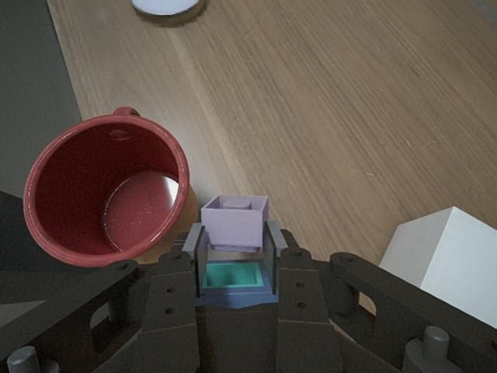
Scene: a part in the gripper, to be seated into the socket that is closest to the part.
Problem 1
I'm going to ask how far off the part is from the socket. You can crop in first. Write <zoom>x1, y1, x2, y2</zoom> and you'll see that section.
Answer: <zoom>150, 180, 310, 340</zoom>
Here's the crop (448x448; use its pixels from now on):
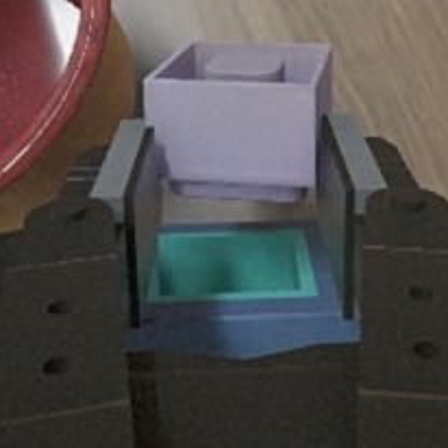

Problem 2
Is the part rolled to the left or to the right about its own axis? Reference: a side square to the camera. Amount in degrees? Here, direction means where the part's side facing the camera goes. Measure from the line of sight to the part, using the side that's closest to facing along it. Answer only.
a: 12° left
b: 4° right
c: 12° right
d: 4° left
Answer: a

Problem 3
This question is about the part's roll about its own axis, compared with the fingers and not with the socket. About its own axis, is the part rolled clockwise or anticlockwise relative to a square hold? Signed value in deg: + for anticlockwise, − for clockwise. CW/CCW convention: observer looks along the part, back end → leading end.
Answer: -13

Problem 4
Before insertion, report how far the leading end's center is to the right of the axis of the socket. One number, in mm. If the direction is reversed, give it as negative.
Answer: 5.8

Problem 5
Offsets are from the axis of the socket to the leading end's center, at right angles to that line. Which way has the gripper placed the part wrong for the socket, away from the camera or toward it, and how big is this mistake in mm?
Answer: Toward the camera, 11.9 mm.

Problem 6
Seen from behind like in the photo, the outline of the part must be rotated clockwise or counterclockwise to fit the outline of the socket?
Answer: counterclockwise

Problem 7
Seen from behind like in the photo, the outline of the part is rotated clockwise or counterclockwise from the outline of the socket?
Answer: clockwise

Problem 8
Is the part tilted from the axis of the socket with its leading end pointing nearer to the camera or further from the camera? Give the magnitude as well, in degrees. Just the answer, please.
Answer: 8° further
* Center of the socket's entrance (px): (223, 262)
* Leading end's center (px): (247, 172)
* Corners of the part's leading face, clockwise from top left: (201, 146), (319, 152), (303, 205), (165, 196)
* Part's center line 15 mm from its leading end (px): (246, 103)
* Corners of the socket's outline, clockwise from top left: (157, 238), (291, 233), (301, 290), (139, 296)
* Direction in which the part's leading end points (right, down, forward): [0.01, 0.98, 0.20]
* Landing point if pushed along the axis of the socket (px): (250, 282)
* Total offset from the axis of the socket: 13.2 mm
